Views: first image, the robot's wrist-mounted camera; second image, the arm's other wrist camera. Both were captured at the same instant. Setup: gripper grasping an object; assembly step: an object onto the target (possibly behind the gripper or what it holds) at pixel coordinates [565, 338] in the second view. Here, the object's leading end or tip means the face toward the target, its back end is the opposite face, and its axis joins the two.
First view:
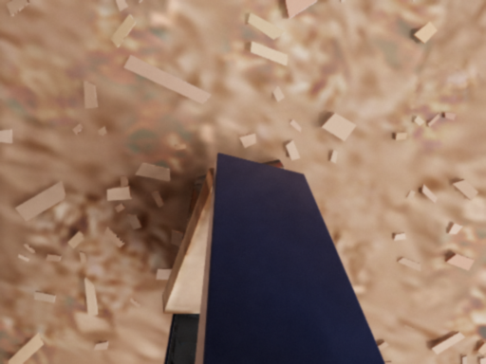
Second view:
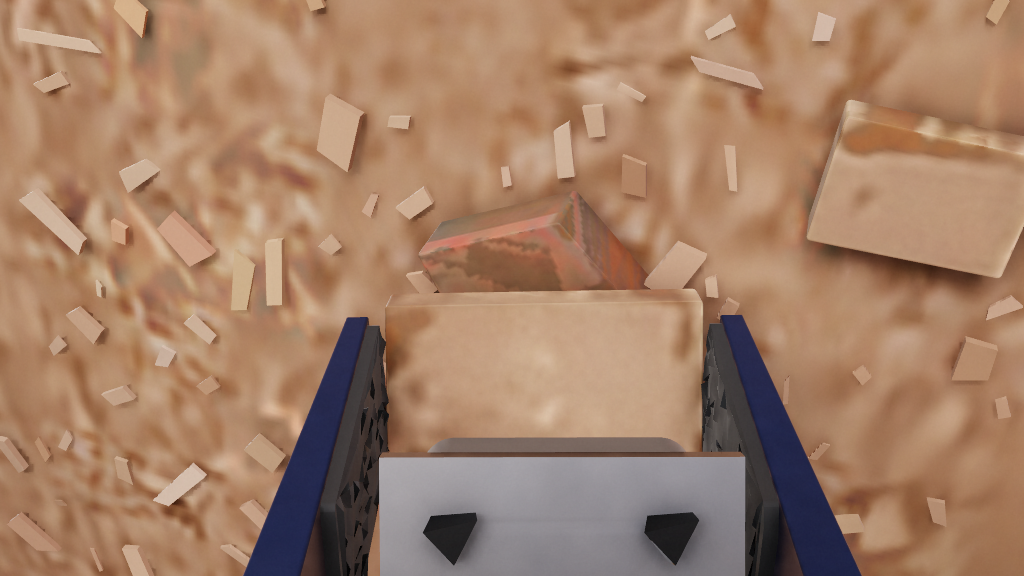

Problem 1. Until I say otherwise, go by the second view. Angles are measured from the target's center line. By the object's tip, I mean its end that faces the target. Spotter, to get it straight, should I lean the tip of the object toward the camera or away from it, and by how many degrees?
Toward the camera, 20°
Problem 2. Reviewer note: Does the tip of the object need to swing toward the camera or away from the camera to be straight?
The tip needs to swing 20° toward the camera.
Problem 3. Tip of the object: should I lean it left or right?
Right.
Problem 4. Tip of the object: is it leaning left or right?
Left.
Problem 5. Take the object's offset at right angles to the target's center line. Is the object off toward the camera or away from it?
away
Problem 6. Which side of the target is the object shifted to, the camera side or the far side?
The far side, 0.7 mm.
